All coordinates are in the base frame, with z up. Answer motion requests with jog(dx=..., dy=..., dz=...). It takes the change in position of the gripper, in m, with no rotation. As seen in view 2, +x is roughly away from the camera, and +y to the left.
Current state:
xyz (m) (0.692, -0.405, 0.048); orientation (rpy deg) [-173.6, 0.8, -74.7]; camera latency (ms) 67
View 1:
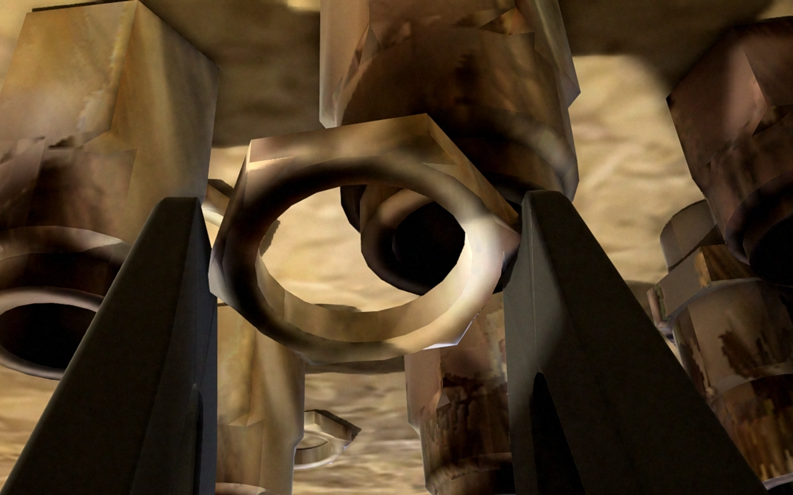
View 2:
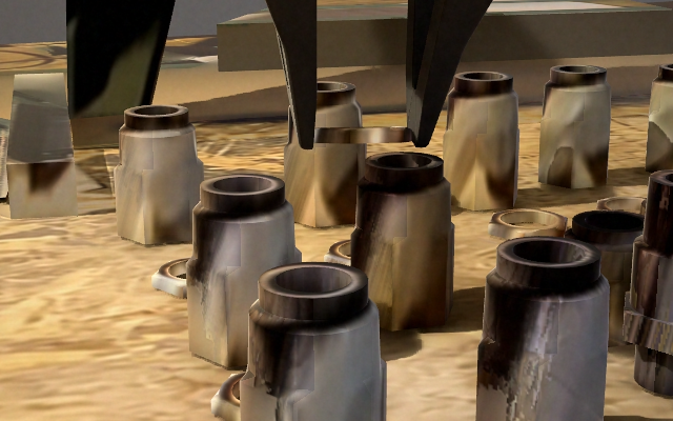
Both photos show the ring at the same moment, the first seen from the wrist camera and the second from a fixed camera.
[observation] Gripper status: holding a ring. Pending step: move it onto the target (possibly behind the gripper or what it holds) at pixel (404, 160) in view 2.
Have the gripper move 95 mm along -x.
jog(dx=-0.095, dy=0.000, dz=0.000)
